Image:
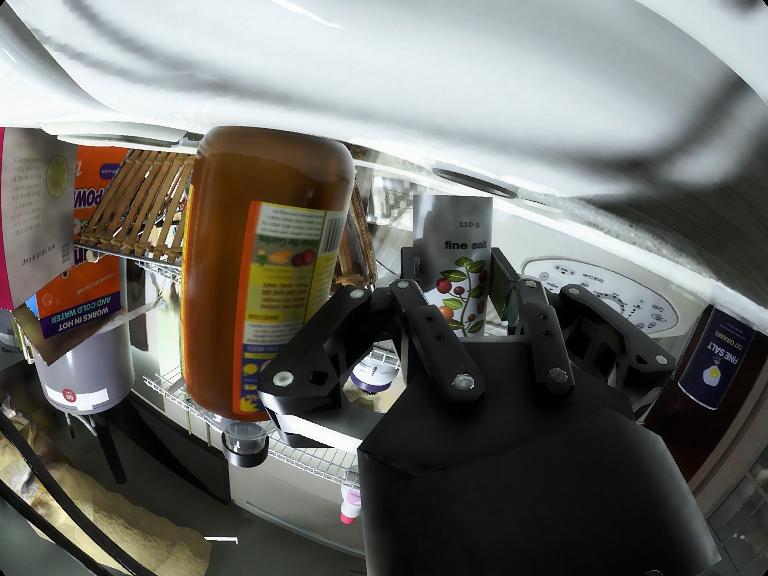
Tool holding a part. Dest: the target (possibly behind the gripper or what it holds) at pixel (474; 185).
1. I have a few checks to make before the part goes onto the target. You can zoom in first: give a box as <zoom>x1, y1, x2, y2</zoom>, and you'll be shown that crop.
<zoom>350, 150, 560, 360</zoom>
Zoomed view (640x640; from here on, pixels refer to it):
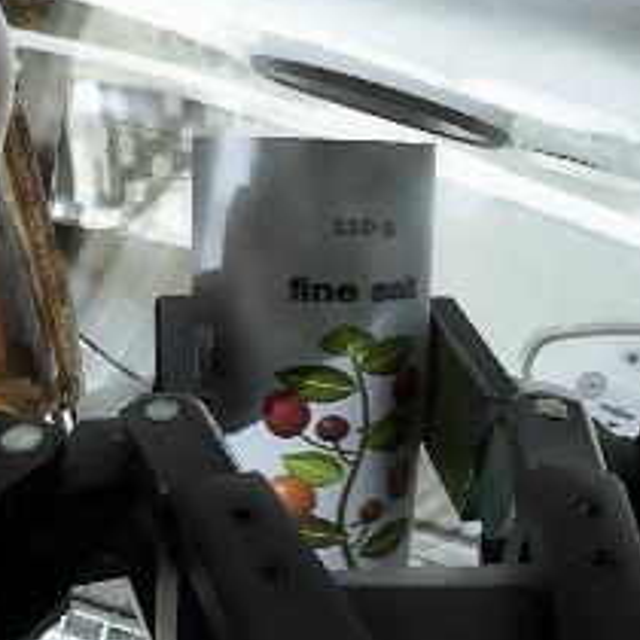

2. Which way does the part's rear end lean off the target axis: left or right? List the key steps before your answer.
Leading end at (314, 138)
50 mm back along its center line: (305, 430)
If it were straight, that would be at (228, 417)
The difference has a component of 77.4 px right
At about 5.75 px/mm, that's 77.4 / 5.75 = 13.5 mm
Its rear end leans asin(13.5 / 50) = 16° that way, so its leading end points left
Answer: right

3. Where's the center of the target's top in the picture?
(378, 107)

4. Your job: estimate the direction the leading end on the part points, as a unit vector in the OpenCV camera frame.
[-0.01, -0.96, -0.28]

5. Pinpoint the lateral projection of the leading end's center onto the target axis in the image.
(365, 151)
